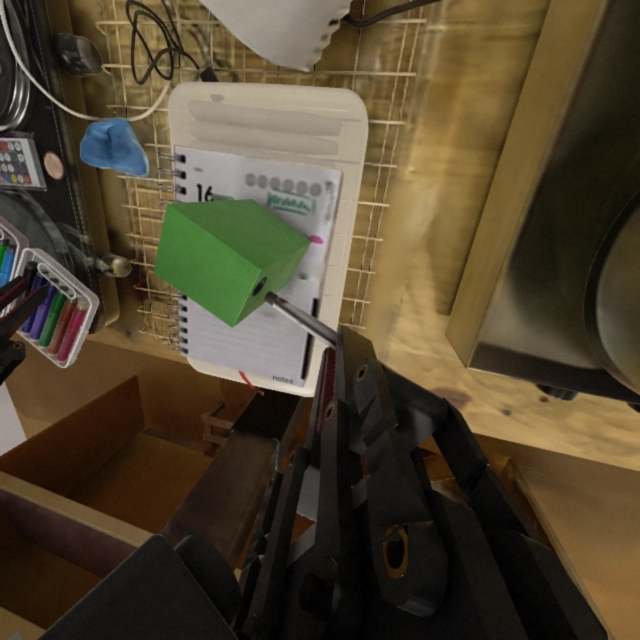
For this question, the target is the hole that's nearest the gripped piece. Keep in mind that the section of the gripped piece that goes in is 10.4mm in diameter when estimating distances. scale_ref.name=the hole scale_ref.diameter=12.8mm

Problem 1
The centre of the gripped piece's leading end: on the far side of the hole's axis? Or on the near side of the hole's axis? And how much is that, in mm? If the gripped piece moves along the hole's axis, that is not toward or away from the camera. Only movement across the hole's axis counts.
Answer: Can't tell exactly from this view: somewhere between 4.0 mm to the far side and 15.0 mm to the far side. A closer look or another angle would help.

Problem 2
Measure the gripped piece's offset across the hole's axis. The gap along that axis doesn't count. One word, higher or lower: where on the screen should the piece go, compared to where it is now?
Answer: higher

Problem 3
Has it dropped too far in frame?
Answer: Yes

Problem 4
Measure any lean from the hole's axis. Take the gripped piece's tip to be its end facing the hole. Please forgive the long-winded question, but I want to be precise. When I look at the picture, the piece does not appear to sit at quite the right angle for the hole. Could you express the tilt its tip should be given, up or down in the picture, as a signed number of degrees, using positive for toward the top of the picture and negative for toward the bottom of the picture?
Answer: +2°
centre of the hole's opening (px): [259, 286]
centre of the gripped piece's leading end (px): [266, 295]
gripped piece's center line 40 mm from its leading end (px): [318, 329]
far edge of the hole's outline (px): [261, 288]
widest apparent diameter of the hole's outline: 21 px
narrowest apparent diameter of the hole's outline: 5 px
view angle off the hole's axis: 76°
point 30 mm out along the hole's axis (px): [299, 314]
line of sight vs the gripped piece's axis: 77°
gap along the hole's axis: 5.5 mm
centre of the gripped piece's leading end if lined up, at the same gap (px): [266, 291]
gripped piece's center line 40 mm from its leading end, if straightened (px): [317, 330]
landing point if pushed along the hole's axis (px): [259, 290]
